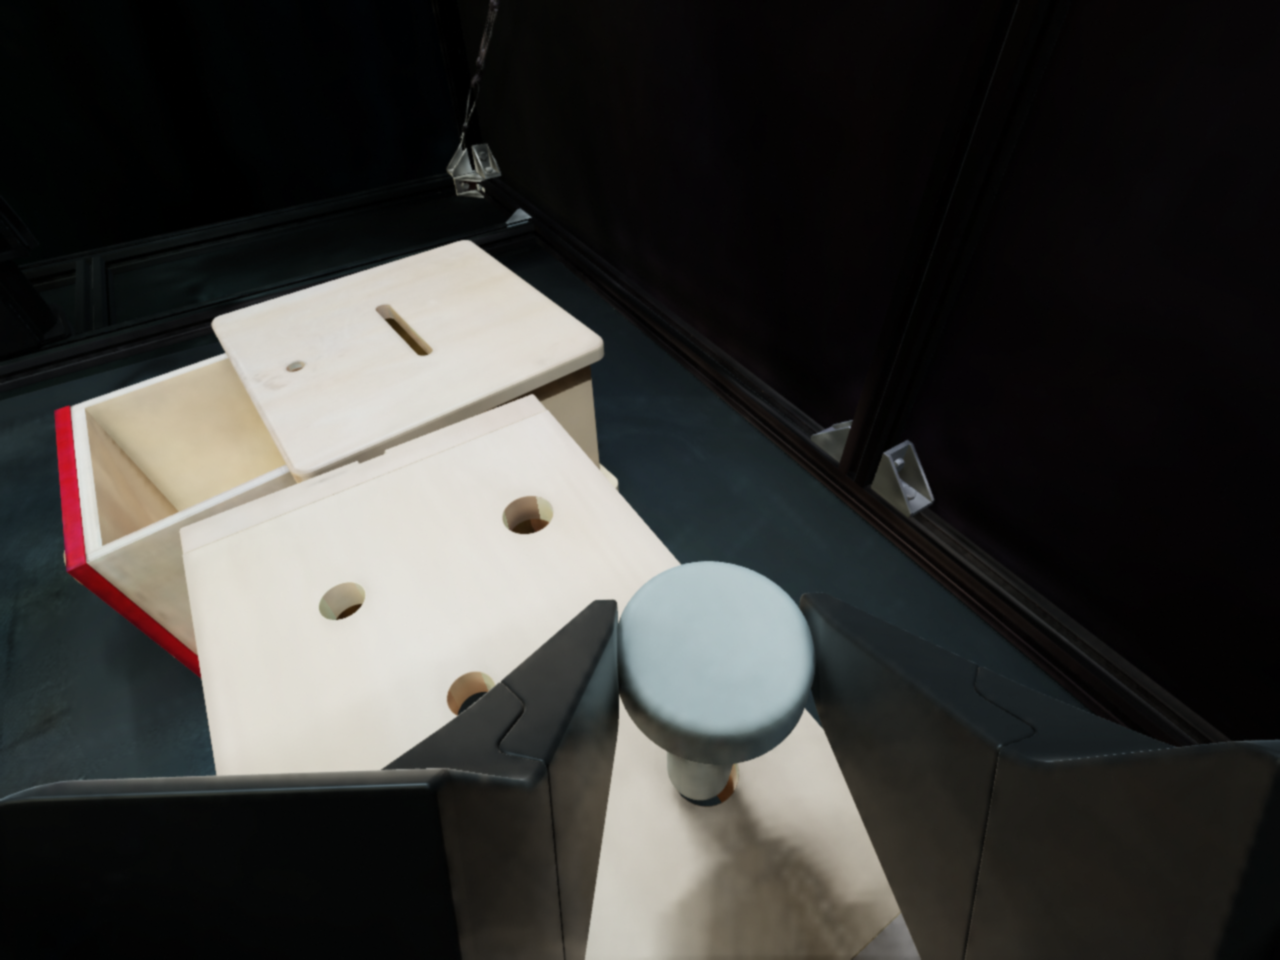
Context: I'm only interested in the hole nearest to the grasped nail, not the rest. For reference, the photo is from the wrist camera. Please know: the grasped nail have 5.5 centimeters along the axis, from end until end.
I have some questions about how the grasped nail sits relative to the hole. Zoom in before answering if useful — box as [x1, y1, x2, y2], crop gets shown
[580, 660, 840, 920]
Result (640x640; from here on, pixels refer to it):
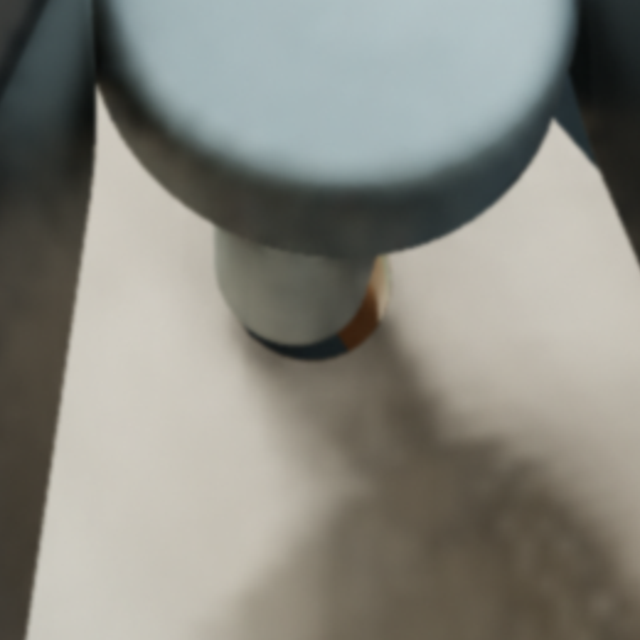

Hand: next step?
Shift the grasped nail 1.4 mm right and 1.7 mm away from the camera. Then push it straight in.
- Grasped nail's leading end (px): (291, 264)
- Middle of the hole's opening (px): (306, 269)
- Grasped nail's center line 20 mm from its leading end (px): (303, 170)
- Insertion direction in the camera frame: [0.01, 0.70, 0.72]
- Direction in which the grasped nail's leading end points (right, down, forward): [0.02, 0.71, 0.70]
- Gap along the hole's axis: 5.3 mm
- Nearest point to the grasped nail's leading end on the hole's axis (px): (309, 248)
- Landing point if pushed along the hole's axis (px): (288, 284)
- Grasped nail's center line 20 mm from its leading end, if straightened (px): (304, 175)
